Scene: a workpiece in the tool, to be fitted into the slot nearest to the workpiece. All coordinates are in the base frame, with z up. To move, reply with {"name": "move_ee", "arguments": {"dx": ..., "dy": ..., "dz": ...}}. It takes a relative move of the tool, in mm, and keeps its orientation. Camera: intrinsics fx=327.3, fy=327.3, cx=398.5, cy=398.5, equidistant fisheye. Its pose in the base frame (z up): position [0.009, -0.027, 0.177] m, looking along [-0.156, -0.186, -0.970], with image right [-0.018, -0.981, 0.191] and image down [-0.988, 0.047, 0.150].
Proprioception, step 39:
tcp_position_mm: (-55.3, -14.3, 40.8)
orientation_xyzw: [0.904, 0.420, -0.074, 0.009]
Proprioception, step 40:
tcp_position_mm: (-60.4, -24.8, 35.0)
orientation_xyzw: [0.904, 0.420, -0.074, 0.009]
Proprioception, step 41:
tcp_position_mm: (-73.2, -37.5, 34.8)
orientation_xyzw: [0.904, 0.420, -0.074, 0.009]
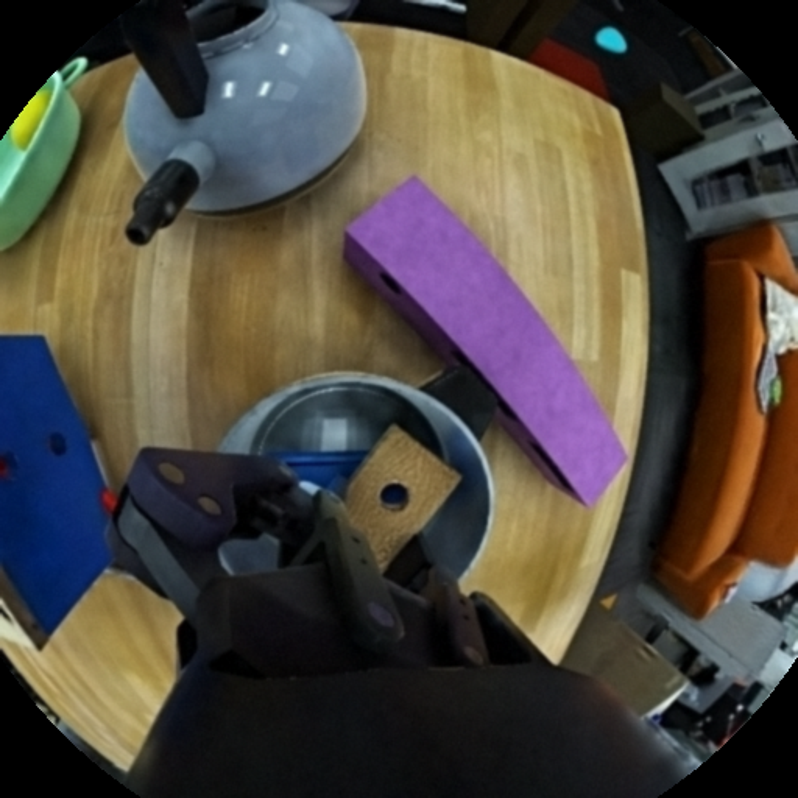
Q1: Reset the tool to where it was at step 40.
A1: {"name": "move_ee", "arguments": {"dx": 12.8, "dy": 12.7, "dz": 0.2}}

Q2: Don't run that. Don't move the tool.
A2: {"name": "move_ee", "arguments": {"dx": 0.0, "dy": 0.0, "dz": 0.0}}
